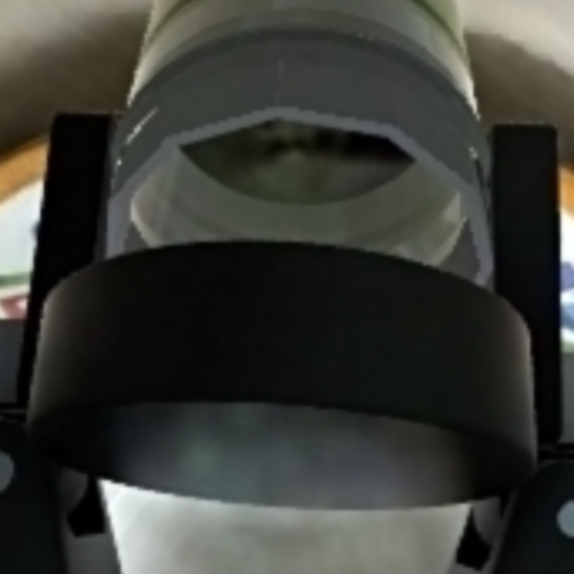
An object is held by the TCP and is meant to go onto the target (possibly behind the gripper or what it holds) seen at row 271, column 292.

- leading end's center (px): (281, 343)
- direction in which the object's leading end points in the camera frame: [0.09, -0.92, 0.37]
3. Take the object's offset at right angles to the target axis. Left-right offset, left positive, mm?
0.7 mm
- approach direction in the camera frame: [0.10, -0.74, 0.66]
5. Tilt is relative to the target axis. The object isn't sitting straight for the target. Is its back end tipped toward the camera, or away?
Away
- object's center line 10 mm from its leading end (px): (275, 434)
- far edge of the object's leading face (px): (277, 407)
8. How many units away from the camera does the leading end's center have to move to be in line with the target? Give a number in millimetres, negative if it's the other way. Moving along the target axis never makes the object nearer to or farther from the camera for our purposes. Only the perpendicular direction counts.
-0.5
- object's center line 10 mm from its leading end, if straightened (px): (275, 419)
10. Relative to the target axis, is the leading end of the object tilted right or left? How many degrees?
0°
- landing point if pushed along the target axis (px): (285, 274)
